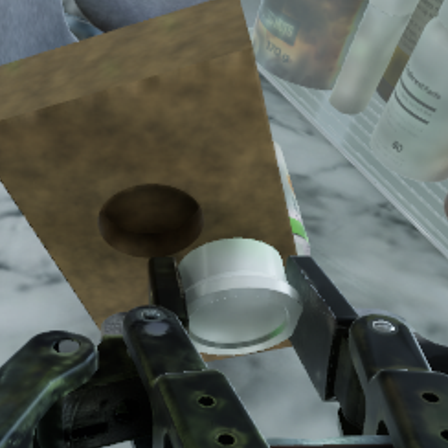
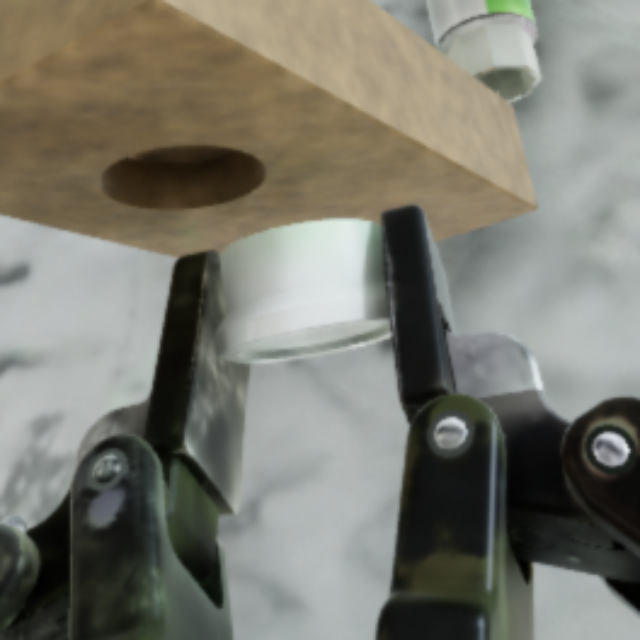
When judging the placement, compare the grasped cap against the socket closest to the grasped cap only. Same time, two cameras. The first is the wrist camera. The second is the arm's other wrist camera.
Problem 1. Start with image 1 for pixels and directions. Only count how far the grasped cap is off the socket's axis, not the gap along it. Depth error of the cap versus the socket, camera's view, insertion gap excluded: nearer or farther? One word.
farther
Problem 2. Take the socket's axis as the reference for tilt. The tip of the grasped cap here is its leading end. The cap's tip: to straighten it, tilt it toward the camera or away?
Away, by 5°.
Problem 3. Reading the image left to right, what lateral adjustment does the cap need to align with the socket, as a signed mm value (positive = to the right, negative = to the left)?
-20.6 mm
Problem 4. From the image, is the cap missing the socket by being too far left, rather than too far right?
No
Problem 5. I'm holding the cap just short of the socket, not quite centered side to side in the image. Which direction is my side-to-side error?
Rightward.
